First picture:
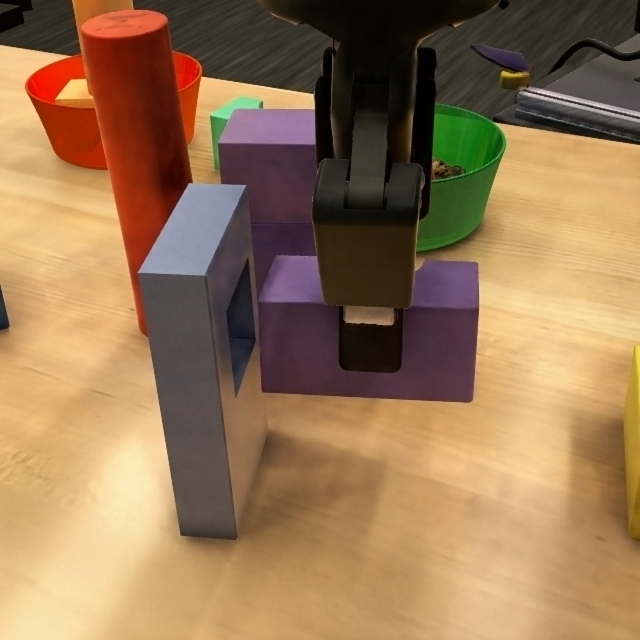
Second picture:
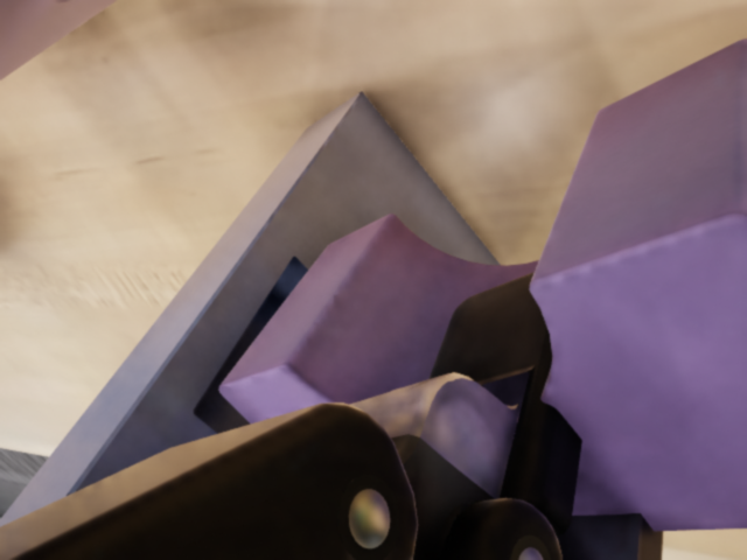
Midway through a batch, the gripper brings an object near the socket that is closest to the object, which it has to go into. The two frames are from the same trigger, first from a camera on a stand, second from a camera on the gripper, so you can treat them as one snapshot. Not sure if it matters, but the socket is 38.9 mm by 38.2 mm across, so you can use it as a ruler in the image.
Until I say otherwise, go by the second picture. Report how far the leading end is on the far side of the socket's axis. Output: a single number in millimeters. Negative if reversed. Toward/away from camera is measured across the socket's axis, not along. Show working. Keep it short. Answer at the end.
The second picture: leading end at (342, 384), socket at (317, 390)
The first picture: leading end at (267, 322), socket at (242, 327)
Let g be the gap along the axis, d the offset away from the second picture's camera, and s the offset downward in the second picture
s ≈ 0.0 mm
In the second picture it looks 4.6 mm out along the axis: 0.66 g + 0.75 d = 4.6
In the first picture it looks 9.3 mm out along the axis: 0.98 g - 0.02 d - 0.21 s = 9.3
Solving: g = 9.4 mm, d = -2.2 mm
Answer: -2.2
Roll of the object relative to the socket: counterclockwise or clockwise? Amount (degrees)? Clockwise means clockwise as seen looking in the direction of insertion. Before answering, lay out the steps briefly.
Across its leading end, its midline runs from (275, 308) to (403, 452)
Matched to the socket, that would run from (270, 315) to (406, 445)
So it's rolled about 5° clockwise
Answer: Clockwise, 5°
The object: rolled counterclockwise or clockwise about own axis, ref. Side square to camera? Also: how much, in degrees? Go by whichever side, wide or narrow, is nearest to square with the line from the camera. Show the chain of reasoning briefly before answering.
Across its leading end, its midline runs from (275, 308) to (403, 452)
Square to the camera, that would run from (316, 284) to (369, 488)
So it's rolled about 35° counterclockwise
Answer: Counterclockwise, 35°
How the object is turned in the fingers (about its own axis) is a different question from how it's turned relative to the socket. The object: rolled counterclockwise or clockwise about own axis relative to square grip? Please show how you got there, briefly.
Across its leading end, its midline runs from (275, 308) to (403, 452)
Square in the fingers, that would run from (270, 315) to (406, 445)
So it's rolled about 5° clockwise
Answer: Clockwise
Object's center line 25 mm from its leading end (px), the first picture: (334, 325)
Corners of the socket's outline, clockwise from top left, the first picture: (248, 255), (255, 340), (235, 400), (226, 311)
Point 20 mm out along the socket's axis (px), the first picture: (295, 329)
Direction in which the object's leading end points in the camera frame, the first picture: [-0.99, -0.04, 0.12]
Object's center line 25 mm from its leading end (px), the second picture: (448, 355)
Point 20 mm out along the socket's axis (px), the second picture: (392, 372)
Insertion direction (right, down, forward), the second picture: [-0.70, 0.27, 0.66]
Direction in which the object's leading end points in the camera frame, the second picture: [-0.69, 0.28, 0.67]
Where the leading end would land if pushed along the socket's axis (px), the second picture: (309, 392)
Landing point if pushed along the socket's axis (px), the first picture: (242, 321)
